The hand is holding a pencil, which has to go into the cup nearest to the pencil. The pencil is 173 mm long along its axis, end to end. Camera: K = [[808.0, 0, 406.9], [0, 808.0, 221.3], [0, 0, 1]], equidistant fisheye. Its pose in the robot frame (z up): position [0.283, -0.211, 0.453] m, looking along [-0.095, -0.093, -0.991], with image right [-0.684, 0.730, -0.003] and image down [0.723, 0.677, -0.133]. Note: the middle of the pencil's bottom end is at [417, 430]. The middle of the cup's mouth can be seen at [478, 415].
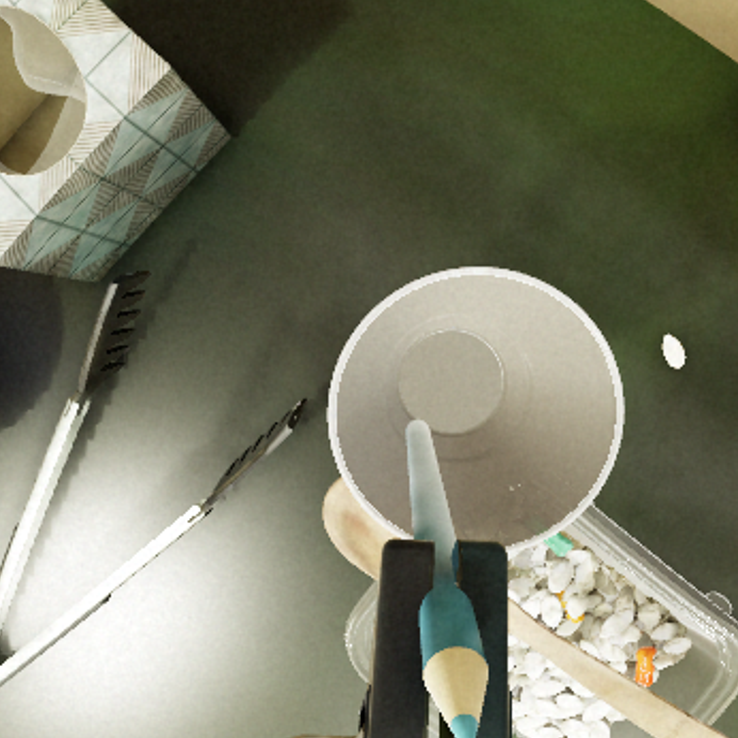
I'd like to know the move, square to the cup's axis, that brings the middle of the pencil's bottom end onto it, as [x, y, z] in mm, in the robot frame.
[-14.8, 13.7, 0.0]

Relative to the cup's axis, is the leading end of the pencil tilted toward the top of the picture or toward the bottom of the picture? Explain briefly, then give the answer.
Leading end at [417, 430]
50 mm back along its center line: [423, 465]
If it were straight, that would be at [419, 456]
The difference has a component of 9.2 px toward the bottom of the picture
At about 4.17 px/mm, that's 9.2 / 4.17 = 2.2 mm
Its back end leans asin(2.2 / 50) = 3° that way, so its leading end points toward the top of the picture
Answer: up

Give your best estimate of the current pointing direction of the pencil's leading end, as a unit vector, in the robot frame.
[-0.02, -0.04, -1.00]

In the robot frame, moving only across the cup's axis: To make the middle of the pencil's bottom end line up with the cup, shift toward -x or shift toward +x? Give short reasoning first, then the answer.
Move to the right ≈ 20.1 mm, along [-0.68, 0.73, 0.00]
Move toward the bottom of the picture ≈ -1.4 mm, along [0.73, 0.68, 0.00]
x: 20.1 × -0.68 + -1.4 × 0.73 = -14.7 mm
Answer: -x

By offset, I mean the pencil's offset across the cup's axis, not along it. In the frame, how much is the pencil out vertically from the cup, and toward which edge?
1.4 mm, toward the bottom edge

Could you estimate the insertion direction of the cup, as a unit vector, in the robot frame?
[0.00, 0.00, -1.00]

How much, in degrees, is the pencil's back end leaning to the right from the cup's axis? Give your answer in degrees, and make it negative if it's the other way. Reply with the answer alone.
1

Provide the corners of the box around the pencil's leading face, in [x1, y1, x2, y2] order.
[406, 419, 429, 441]

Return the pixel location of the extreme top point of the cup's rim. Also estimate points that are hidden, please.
[477, 272]

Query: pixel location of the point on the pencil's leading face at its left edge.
[406, 430]

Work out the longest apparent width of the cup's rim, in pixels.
283 px

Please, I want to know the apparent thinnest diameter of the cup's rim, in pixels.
275 px

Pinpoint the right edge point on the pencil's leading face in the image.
[429, 430]

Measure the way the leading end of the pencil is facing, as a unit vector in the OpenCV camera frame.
[-0.01, 0.09, 1.00]

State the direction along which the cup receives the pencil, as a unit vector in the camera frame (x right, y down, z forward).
[0.00, 0.13, 0.99]

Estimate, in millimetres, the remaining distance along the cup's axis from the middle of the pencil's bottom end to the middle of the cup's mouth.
Unclear when looking along the axis: roughly 13 to 41 mm. A look from the side would help.

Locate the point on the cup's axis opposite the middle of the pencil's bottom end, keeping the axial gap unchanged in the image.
[485, 424]

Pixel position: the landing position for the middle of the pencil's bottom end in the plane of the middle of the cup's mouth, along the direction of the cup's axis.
[416, 420]
